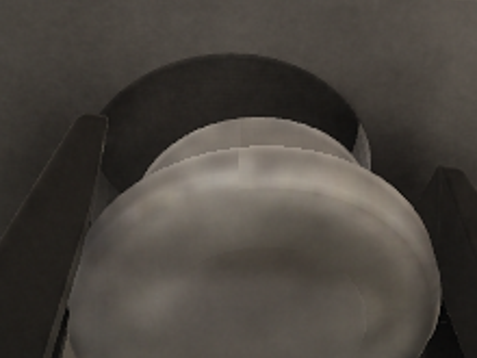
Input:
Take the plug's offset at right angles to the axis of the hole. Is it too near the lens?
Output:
No

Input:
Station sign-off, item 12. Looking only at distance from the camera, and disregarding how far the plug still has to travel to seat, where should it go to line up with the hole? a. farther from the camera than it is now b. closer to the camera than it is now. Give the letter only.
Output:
b

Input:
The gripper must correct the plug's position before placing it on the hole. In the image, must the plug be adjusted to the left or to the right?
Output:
To the left

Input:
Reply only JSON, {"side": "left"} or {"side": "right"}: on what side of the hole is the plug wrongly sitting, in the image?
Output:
{"side": "right"}
